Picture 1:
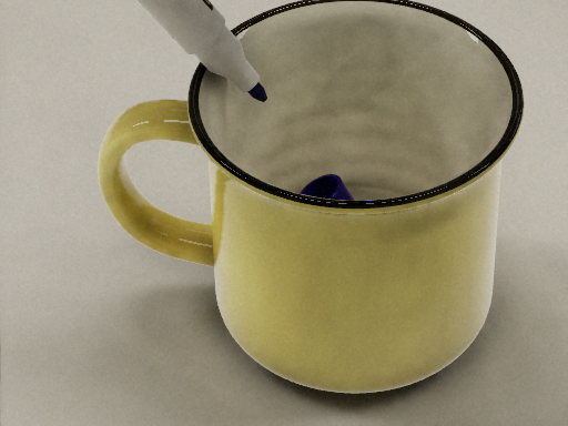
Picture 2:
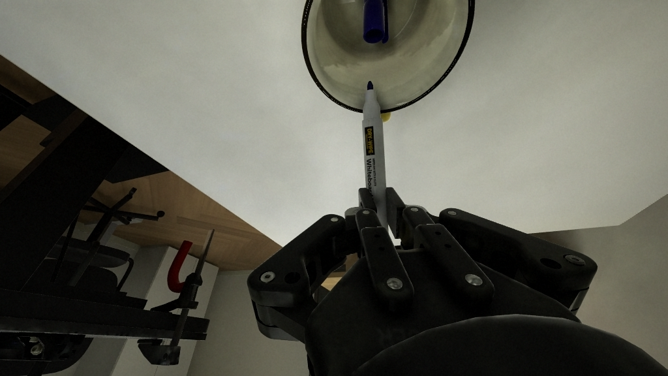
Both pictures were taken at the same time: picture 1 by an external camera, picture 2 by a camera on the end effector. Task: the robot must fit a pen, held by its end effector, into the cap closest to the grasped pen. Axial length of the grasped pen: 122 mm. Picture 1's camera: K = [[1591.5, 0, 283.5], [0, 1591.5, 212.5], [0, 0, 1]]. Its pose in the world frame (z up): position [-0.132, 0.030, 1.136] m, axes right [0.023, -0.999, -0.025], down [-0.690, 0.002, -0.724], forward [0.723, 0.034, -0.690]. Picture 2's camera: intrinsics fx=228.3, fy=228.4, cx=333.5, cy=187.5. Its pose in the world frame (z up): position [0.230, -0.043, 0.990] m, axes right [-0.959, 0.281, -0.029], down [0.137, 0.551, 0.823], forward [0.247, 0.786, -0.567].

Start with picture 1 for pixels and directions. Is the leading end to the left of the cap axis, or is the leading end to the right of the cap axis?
right
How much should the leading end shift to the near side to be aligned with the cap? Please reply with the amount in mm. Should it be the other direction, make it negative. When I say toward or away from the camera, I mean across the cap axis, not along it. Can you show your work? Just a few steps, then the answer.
Picture 1: leading end at (265, 100), cap at (319, 191)
Picture 2: leading end at (369, 80), cap at (373, 36)
Let g be the gap along the axis, d the offset away from picture 1's camera, and s the offset to the right in picture 1
s ≈ 1.7 mm
In picture 1 it looks 31.4 mm out along the axis: 0.87 g + 0.5 d = 31.4
In picture 2 it looks -3.3 mm across the axis (right is positive): -0.89 d - 0.46 s = -3.3
Solving: g = 34.5 mm, d = 2.8 mm
So: 2.8
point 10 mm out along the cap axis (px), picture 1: (303, 167)
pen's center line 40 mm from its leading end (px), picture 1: (179, 7)
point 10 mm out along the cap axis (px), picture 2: (374, 48)
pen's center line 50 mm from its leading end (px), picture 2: (373, 150)
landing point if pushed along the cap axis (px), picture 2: (369, 36)
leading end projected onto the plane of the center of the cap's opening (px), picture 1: (321, 184)
